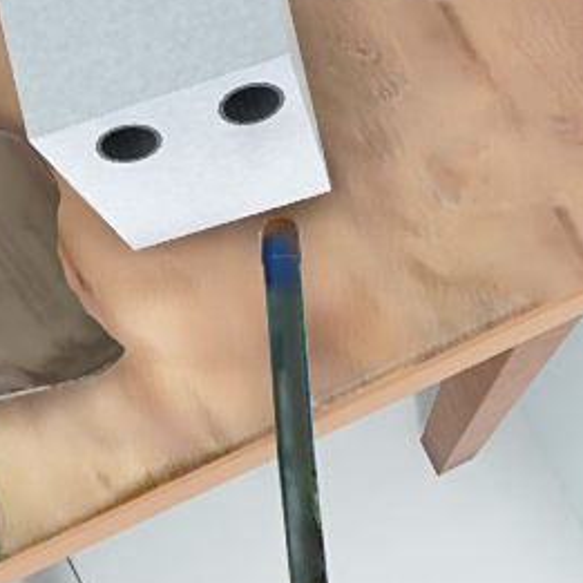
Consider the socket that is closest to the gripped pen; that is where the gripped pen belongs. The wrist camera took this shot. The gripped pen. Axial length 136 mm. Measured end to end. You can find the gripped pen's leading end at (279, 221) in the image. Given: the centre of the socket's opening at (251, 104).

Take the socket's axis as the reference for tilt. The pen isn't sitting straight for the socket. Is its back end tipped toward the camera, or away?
Toward
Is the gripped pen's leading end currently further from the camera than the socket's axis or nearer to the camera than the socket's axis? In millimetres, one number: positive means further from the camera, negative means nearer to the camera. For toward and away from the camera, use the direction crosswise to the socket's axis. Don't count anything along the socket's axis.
7
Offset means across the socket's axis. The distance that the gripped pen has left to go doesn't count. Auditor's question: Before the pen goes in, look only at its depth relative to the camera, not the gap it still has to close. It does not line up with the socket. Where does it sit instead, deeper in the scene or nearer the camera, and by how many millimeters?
Deeper in the scene, 7 mm
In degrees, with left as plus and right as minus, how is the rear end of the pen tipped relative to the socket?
+9°
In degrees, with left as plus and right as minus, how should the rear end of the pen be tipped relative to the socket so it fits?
-9°
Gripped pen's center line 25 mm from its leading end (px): (287, 337)
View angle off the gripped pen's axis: 64°
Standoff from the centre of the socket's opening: 21 mm
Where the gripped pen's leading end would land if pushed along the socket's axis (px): (256, 123)
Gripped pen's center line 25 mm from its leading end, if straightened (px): (305, 335)
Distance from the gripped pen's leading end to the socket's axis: 7 mm
